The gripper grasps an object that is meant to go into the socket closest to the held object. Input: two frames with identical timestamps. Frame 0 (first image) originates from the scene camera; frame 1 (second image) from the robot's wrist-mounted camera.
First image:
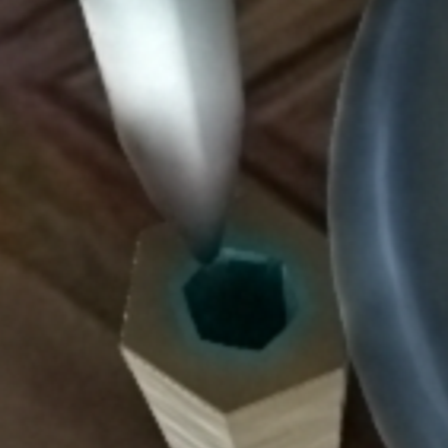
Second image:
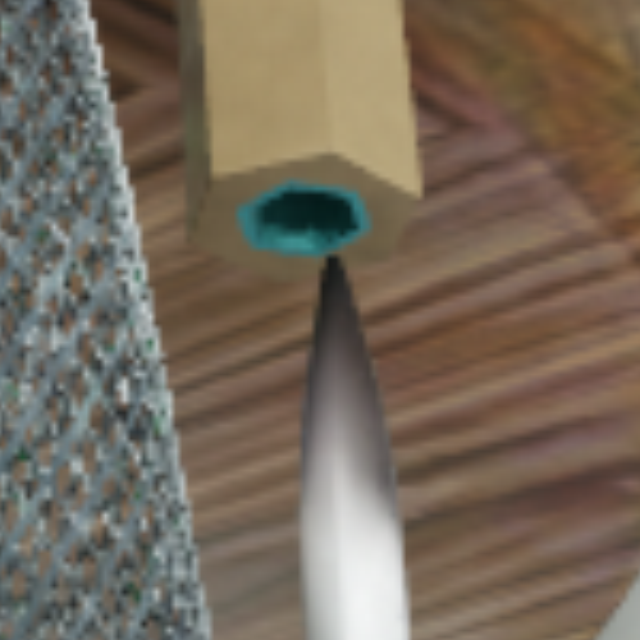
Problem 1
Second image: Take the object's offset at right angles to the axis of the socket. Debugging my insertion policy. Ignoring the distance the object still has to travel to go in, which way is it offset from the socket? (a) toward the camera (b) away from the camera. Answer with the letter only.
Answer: b
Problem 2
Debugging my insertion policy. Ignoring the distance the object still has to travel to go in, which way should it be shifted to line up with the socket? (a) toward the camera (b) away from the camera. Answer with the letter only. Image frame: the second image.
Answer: a
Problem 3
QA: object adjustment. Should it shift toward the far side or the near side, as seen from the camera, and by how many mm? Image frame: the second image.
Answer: Near side, 3.0 mm
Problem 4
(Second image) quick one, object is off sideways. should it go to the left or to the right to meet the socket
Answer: to the left
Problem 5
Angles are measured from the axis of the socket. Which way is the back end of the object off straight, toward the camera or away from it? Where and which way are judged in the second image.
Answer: Away from the camera, by 5°.
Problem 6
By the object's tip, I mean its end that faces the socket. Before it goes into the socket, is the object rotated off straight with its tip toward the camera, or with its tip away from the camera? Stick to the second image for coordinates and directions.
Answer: It's rotated with its tip toward the camera.
